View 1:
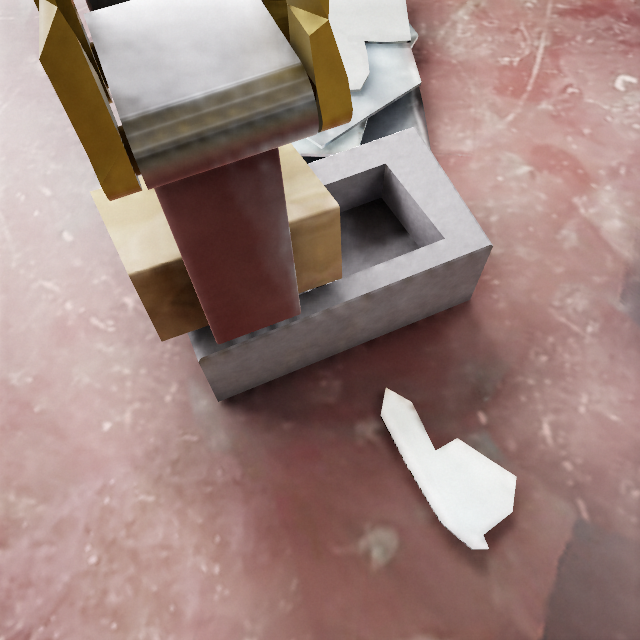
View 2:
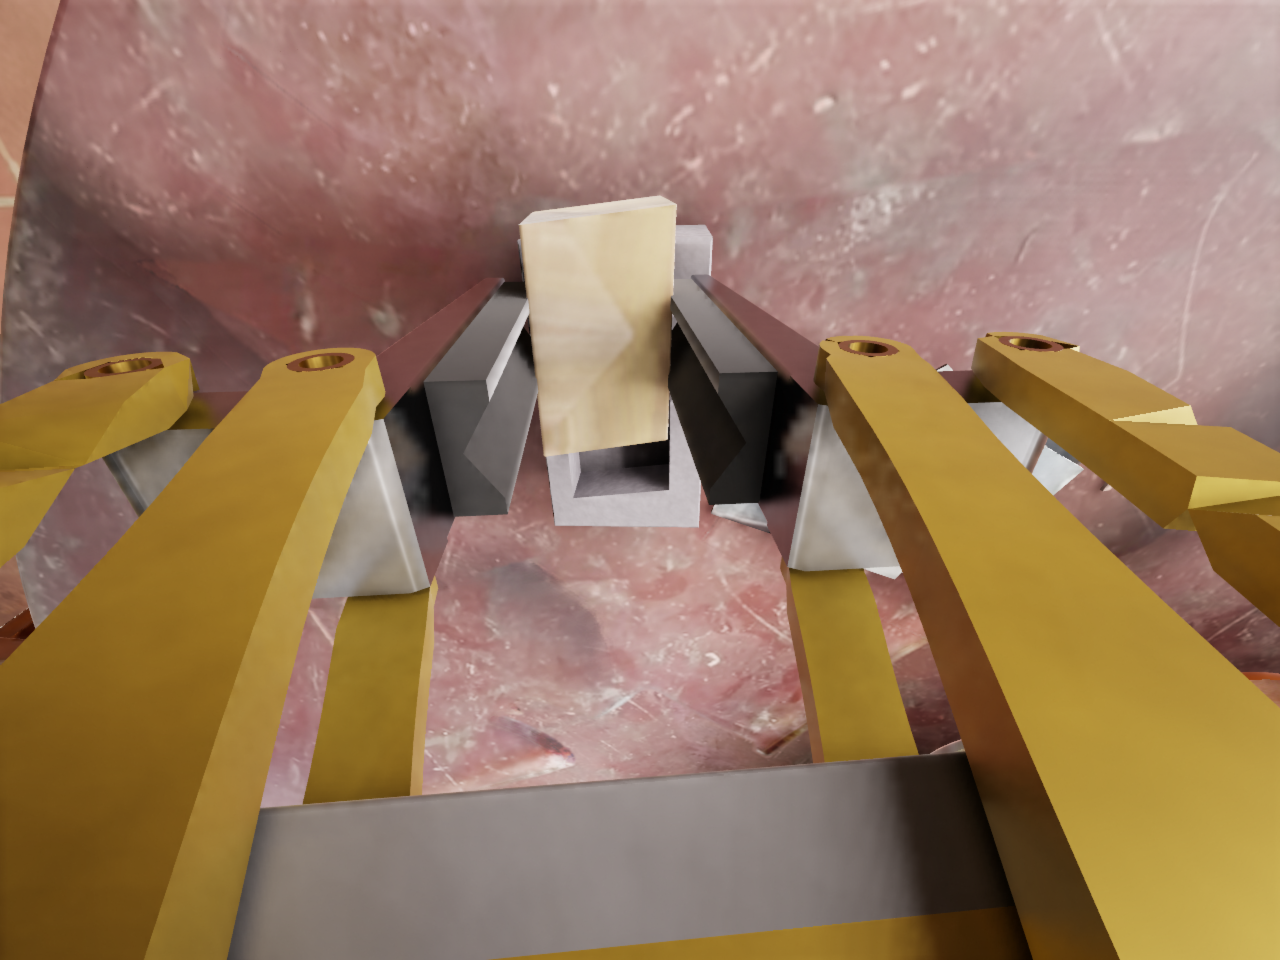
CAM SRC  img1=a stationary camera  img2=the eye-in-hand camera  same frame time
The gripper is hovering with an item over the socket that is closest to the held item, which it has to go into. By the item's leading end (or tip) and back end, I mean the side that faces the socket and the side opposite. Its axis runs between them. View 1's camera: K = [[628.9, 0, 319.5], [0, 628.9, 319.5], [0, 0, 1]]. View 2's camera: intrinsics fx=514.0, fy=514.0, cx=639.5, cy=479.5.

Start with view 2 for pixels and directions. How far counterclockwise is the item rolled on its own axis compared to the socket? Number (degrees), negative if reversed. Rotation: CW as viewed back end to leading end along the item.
-1
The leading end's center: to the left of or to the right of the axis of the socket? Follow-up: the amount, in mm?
13.3 mm left
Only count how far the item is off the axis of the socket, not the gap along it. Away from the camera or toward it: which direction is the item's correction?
Away from the camera.
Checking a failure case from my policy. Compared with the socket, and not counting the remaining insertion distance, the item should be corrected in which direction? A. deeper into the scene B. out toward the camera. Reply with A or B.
A
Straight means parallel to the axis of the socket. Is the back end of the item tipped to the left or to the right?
right
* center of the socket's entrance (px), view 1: (335, 229)
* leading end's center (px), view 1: (231, 271)
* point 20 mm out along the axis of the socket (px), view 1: (335, 185)
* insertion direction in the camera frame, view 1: [0.01, 0.44, 0.90]
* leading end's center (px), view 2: (600, 312)
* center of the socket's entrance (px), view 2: (617, 421)
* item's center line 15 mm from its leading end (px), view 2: (601, 328)
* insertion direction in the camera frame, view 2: [0.05, -0.52, 0.85]
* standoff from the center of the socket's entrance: 2.7 mm
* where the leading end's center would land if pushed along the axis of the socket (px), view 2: (601, 309)
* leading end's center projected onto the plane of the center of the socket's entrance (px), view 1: (232, 276)
